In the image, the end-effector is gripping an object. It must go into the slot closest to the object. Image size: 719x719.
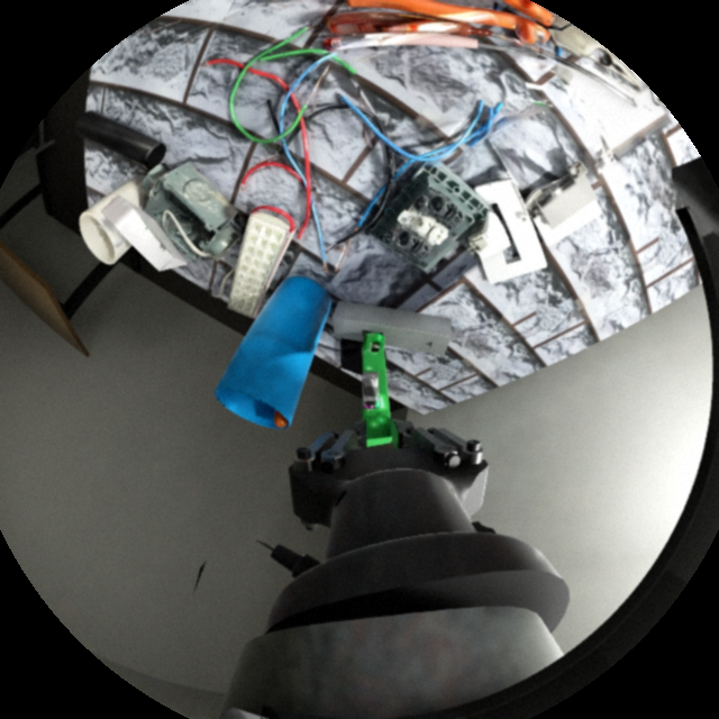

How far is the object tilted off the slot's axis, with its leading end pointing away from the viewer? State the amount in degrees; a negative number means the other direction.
16.4
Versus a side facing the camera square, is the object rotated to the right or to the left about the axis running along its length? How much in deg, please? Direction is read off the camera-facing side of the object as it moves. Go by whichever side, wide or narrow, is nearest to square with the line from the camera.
2.1 degrees right
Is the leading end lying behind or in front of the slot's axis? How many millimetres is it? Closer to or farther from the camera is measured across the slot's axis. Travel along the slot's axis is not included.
3.3 mm in front
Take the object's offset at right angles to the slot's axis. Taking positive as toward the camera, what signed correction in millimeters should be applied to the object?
-3.3 mm
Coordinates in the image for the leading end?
x=373, y=335
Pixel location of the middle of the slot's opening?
x=372, y=334
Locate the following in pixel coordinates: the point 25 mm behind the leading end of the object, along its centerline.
x=373, y=348
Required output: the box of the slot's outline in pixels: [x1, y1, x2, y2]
[361, 329, 383, 339]
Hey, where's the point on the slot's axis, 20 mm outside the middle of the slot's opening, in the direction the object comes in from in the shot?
x=368, y=347
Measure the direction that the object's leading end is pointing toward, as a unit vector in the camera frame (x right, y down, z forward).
[0.03, -0.64, 0.77]
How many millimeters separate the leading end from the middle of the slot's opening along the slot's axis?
4.5 mm
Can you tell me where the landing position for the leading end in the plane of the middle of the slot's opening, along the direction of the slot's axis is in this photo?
x=374, y=333
